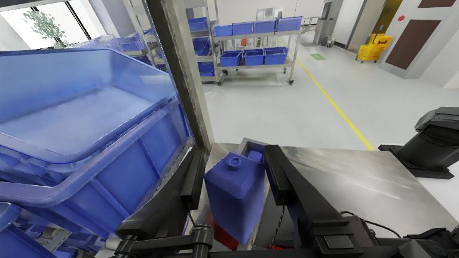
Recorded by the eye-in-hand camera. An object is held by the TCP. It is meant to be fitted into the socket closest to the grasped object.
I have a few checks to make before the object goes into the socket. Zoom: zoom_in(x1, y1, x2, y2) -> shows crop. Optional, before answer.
zoom_in(150, 108, 300, 258)
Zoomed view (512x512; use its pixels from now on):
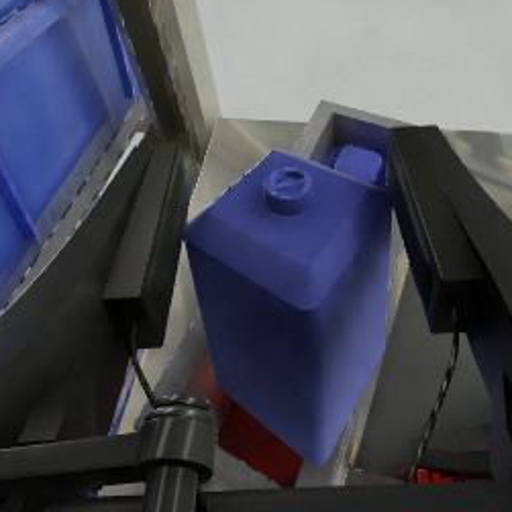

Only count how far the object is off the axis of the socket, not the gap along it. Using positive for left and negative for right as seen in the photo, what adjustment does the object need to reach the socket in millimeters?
+14 mm

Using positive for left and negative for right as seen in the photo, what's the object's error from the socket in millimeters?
-14 mm

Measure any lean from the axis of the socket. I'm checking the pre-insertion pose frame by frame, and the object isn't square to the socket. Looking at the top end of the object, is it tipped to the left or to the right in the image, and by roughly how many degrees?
To the right, about 3°

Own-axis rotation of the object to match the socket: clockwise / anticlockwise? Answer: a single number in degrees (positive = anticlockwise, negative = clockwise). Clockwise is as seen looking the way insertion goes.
10

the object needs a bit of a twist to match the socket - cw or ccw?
ccw

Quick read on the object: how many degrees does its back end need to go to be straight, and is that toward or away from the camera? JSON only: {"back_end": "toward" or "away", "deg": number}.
{"back_end": "toward", "deg": 13}
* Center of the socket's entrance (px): (261, 375)
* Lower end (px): (301, 362)
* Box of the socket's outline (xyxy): [170, 287, 345, 494]
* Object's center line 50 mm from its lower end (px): (293, 258)
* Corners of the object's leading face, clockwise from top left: (288, 284), (389, 344), (320, 473), (210, 381)
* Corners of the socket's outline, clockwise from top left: (239, 287), (345, 338), (292, 494), (170, 415)
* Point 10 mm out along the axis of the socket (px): (258, 364)
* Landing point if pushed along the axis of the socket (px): (302, 372)
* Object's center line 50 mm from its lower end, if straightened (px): (294, 294)
